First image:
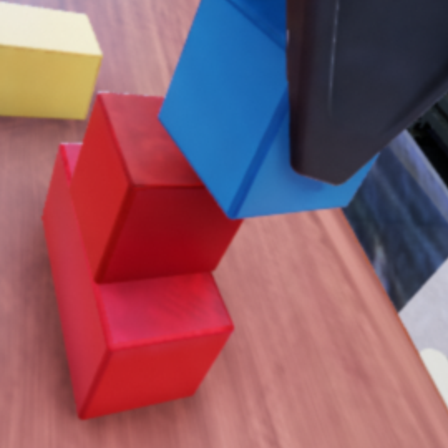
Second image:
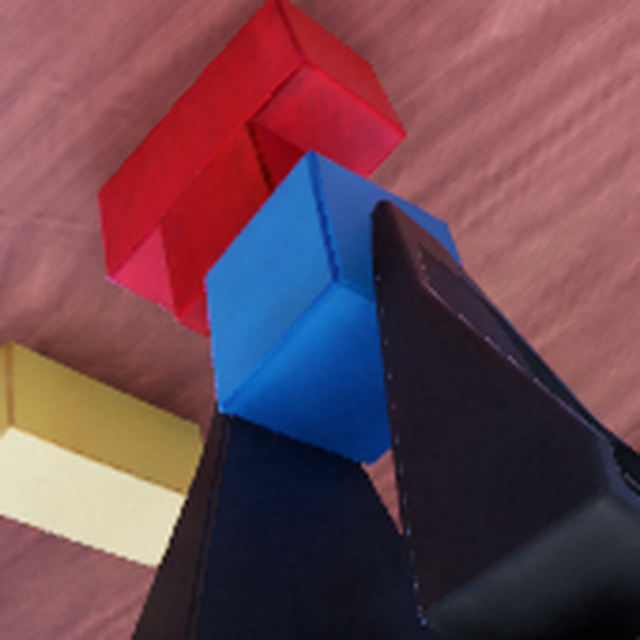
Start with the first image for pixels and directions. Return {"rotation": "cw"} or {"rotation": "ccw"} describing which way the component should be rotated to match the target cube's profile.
{"rotation": "cw"}
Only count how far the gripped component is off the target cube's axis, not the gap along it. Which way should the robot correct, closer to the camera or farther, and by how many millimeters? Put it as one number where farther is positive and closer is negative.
+8 mm
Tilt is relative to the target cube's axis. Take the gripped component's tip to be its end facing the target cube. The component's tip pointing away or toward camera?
toward
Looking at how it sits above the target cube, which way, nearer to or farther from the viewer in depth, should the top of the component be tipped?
Toward the viewer
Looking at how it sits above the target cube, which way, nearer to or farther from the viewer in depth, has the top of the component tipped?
Away from the viewer
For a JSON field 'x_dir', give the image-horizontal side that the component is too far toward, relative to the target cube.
right
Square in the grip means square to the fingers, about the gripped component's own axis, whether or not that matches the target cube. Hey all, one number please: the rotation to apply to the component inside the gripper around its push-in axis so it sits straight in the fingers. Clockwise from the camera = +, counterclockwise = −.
6°
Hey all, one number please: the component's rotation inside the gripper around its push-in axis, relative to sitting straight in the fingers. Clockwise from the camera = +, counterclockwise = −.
-6°
